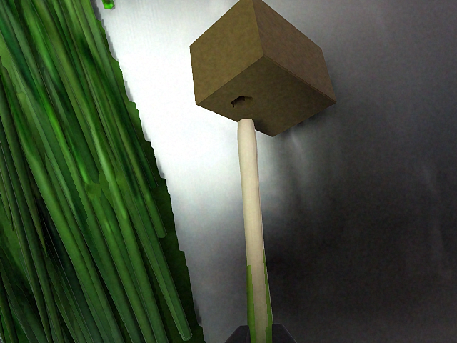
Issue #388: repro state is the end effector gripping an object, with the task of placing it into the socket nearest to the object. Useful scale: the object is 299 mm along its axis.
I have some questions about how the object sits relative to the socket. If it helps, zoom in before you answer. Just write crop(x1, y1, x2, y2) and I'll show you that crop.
crop(170, 80, 310, 220)
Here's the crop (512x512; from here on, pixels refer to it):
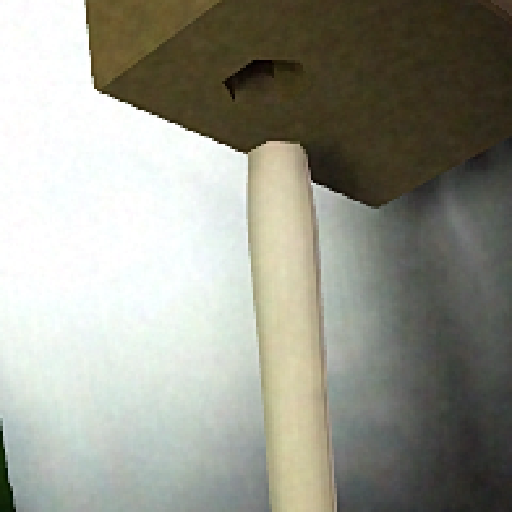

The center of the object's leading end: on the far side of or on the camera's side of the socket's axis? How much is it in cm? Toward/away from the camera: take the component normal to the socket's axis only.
0.0 cm

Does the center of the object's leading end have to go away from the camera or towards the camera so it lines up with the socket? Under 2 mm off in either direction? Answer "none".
none

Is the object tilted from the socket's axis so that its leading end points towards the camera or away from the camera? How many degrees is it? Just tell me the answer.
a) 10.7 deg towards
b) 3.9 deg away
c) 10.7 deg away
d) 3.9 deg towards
d

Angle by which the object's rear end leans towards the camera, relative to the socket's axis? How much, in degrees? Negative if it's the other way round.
-3.9
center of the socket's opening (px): (267, 83)
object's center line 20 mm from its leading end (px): (291, 335)
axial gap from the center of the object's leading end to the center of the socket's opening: 0.7 cm
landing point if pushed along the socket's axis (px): (266, 82)
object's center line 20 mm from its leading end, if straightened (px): (307, 328)
